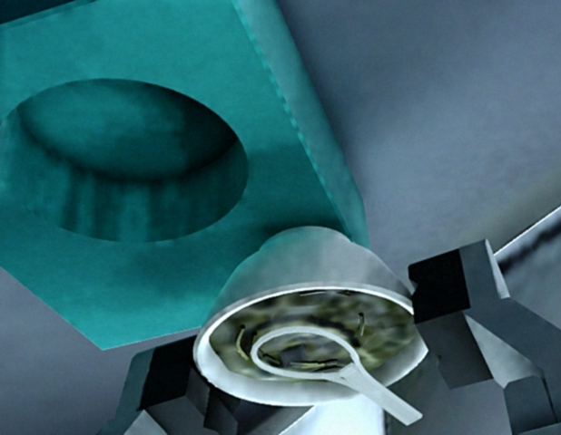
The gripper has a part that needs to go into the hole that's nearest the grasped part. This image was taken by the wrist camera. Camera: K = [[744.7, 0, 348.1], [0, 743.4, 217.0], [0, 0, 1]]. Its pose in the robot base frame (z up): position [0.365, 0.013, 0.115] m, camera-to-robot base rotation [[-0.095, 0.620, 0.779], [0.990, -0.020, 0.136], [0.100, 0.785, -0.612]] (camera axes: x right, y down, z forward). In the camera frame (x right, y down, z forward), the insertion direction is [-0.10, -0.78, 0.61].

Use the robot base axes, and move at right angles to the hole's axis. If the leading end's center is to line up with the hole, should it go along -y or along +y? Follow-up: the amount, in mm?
-y, 32.2 mm

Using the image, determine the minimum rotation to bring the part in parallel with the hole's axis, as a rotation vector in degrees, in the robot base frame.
[0, 2, 0]

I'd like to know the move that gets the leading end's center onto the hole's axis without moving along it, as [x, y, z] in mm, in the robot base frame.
[-21.3, -32.2, 0.0]

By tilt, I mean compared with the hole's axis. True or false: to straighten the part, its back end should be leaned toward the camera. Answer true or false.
false

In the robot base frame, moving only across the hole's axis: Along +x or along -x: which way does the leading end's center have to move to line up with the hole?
-x

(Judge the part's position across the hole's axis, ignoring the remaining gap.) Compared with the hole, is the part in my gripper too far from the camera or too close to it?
It's too far from the camera.

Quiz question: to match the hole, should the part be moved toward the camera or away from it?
Toward it

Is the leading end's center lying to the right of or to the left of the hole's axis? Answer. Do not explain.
Right

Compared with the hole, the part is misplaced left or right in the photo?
Right

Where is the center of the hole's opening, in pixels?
x=126, y=170

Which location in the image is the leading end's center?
x=306, y=257

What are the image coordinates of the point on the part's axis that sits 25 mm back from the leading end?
x=316, y=369

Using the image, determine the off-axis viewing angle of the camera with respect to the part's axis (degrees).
53°

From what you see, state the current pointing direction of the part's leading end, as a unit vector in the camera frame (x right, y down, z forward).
[-0.11, -0.76, 0.64]

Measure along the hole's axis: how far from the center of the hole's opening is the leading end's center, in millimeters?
4.5 mm

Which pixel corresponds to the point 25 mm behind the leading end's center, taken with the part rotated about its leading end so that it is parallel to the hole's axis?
x=315, y=371

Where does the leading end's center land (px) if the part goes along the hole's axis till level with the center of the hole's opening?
x=304, y=239

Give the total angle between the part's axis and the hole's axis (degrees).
2°
